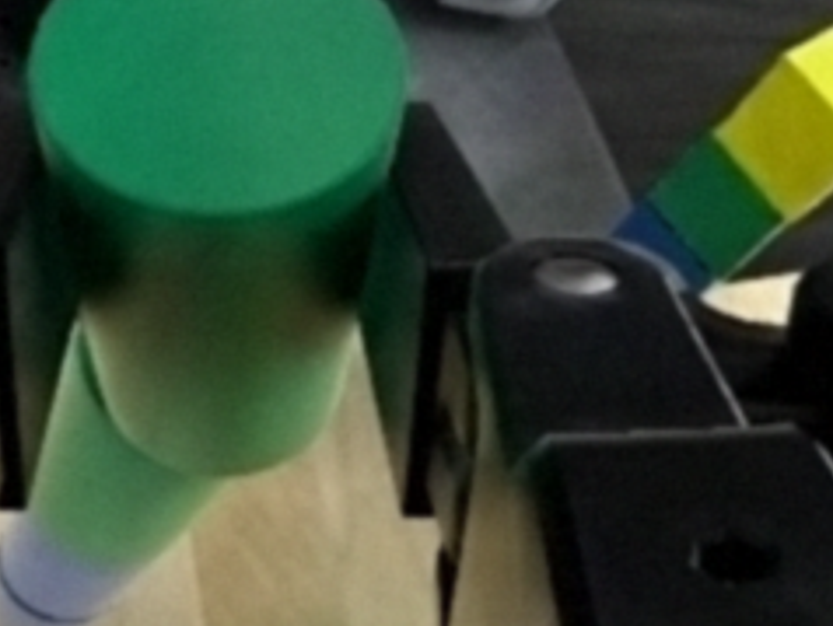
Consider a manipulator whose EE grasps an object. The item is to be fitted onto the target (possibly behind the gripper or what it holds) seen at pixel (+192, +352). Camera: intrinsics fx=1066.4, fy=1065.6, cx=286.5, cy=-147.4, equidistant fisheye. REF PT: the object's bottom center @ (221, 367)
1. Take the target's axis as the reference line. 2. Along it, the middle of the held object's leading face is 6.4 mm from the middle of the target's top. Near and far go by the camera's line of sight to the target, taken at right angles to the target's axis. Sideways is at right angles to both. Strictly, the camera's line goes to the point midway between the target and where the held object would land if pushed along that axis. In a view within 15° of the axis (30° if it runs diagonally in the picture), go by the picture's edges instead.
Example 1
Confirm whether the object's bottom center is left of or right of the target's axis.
right
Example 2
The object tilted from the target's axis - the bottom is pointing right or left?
right
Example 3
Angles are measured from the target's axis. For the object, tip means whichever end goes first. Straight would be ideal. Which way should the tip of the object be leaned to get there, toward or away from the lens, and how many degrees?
Toward the lens, 8.7°
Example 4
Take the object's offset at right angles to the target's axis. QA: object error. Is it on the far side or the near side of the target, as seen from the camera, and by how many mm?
Near side, 3.2 mm
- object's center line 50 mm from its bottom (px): (218, 127)
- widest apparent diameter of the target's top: 231 px
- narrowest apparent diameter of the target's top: 195 px
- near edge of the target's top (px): (135, 439)
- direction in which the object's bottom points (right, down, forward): [-0.04, 0.78, 0.62]
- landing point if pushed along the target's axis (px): (207, 386)
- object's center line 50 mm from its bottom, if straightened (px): (375, 127)
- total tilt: 15.7°
